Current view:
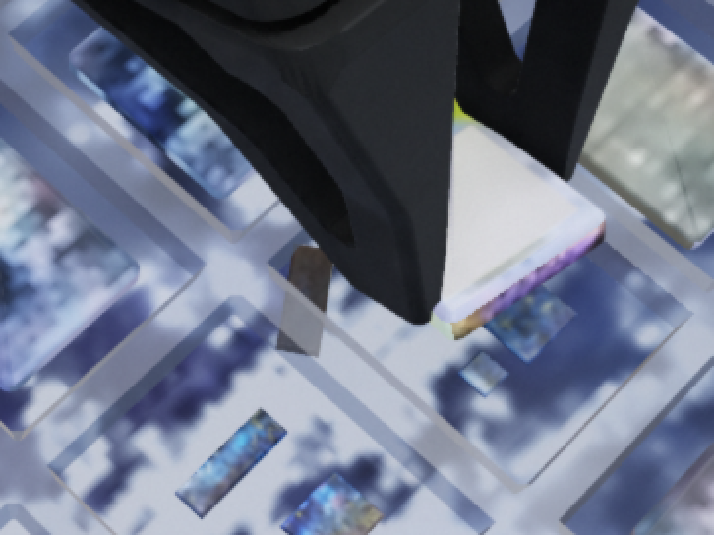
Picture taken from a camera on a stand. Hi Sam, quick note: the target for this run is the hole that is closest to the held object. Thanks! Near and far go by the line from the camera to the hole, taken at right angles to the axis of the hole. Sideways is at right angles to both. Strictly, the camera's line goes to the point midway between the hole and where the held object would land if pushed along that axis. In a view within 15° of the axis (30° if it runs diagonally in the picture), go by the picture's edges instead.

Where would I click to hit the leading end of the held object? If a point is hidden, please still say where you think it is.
(455, 226)

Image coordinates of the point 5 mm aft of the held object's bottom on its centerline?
(451, 201)

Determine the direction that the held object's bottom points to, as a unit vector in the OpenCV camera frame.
[0.25, 0.65, 0.71]

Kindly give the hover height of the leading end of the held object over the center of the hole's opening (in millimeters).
8.6 mm

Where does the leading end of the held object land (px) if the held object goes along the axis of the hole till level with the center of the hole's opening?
(443, 253)

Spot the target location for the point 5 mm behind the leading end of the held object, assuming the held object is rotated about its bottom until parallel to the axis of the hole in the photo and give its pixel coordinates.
(462, 209)

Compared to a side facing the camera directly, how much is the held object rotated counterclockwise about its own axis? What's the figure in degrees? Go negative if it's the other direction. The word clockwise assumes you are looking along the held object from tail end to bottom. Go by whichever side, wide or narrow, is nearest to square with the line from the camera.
31.2

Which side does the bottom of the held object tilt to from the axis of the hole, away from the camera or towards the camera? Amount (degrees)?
Towards, 7.1°

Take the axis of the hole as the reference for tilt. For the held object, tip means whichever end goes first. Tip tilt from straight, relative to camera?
7.1° toward the camera.

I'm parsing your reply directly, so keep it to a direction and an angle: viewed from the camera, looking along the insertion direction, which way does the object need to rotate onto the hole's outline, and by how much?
counterclockwise 11.4°

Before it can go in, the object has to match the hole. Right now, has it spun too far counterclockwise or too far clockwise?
clockwise

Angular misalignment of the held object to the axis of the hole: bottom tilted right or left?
Right

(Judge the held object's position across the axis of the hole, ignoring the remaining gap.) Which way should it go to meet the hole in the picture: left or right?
Right

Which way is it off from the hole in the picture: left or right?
Left

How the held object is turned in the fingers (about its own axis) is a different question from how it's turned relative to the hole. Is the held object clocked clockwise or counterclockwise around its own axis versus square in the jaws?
Clockwise

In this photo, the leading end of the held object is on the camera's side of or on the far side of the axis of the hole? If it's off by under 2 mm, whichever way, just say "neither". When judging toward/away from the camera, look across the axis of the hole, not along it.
Far side

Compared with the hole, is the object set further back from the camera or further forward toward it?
Further back

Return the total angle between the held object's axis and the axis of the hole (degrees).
22.0°
